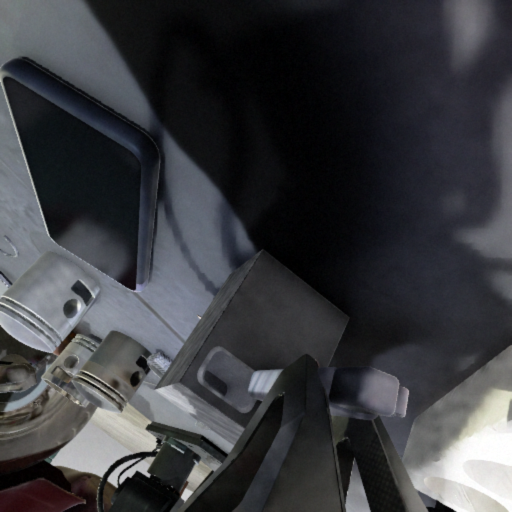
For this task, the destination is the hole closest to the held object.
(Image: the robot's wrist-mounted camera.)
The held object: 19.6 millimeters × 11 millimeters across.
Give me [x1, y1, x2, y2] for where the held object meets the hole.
[90, 222, 380, 512]
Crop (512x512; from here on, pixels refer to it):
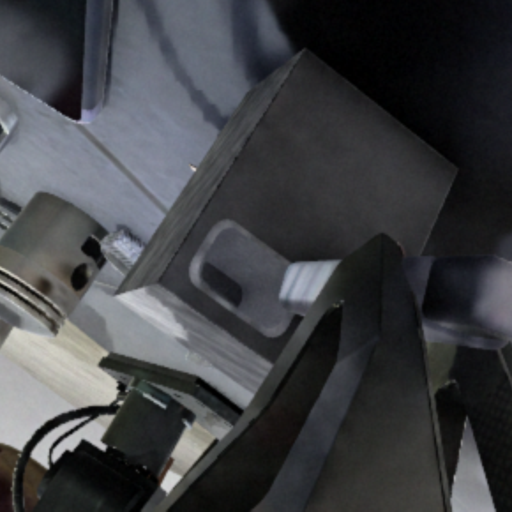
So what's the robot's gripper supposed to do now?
Tilt the held object's tail end 4.4° toward the top of the picture and 4.4° further from the camera, pivoting on its leading end. Twist it 15.3° clockwise, as seen from its tail end. Move the held object 7 mm toward the top of the picture and 14 mm nearer to the camera. Then guide it straight in.
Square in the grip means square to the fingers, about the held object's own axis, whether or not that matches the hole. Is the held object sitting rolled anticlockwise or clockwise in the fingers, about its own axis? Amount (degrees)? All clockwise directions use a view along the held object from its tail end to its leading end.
14.2° anticlockwise
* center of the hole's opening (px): (249, 277)
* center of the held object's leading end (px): (316, 295)
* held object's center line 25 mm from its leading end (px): (366, 298)
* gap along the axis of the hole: 4 mm
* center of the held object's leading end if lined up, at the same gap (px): (255, 276)
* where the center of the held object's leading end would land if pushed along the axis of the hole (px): (309, 296)
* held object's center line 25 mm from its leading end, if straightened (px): (372, 286)
